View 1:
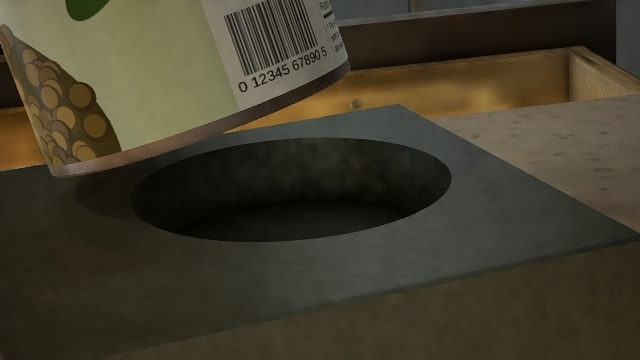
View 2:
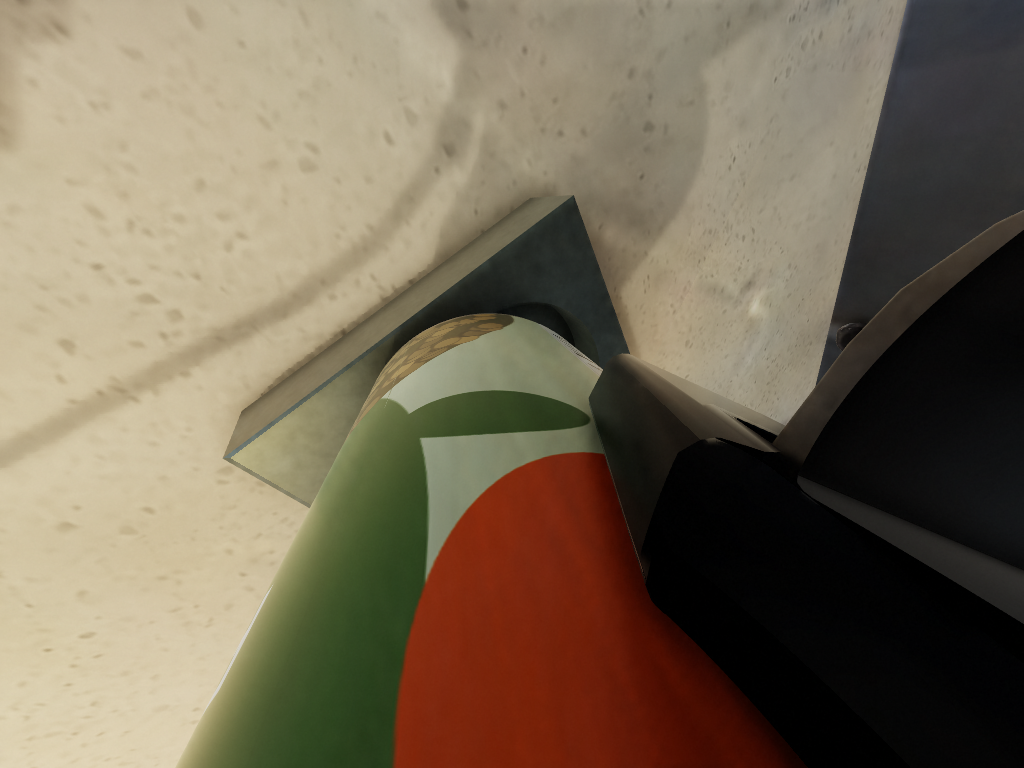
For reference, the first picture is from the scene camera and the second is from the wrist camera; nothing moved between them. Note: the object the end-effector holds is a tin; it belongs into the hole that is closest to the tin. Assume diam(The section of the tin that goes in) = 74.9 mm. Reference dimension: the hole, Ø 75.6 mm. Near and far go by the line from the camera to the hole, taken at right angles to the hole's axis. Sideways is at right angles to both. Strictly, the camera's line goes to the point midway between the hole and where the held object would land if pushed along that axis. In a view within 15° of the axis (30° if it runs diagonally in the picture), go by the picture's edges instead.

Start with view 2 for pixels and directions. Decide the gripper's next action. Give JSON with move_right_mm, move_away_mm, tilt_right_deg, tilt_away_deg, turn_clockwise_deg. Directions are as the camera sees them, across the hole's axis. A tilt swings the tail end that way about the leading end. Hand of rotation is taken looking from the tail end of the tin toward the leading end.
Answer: {"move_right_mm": 15.4, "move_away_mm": 13.9, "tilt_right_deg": 10, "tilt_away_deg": 13, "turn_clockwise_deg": 0}
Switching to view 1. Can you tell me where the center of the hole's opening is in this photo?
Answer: (290, 184)
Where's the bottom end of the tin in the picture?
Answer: (202, 120)
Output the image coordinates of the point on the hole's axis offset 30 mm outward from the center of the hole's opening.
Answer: (280, 60)
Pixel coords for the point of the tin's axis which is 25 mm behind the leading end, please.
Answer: (165, 20)
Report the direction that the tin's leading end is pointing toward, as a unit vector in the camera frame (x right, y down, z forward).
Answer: [0.32, 0.93, 0.17]
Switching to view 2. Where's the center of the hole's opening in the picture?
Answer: (522, 399)
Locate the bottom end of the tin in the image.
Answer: (488, 426)
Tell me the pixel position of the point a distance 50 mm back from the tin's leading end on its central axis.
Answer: (516, 548)
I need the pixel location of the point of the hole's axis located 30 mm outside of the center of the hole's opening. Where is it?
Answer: (565, 440)
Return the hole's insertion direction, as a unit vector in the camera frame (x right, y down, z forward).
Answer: [-0.44, -0.40, 0.80]
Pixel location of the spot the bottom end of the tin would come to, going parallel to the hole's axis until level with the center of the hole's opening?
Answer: (472, 405)
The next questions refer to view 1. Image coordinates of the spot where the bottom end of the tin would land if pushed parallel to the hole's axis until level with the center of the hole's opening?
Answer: (208, 181)
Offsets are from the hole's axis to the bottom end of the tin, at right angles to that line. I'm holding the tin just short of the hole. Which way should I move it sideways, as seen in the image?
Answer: Right.
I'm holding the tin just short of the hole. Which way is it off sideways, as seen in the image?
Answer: Left.
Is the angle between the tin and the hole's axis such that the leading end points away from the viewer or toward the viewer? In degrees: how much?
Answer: Toward, 9°
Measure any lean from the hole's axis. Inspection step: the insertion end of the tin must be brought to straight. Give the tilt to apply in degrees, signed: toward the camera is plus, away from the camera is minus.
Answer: -9°
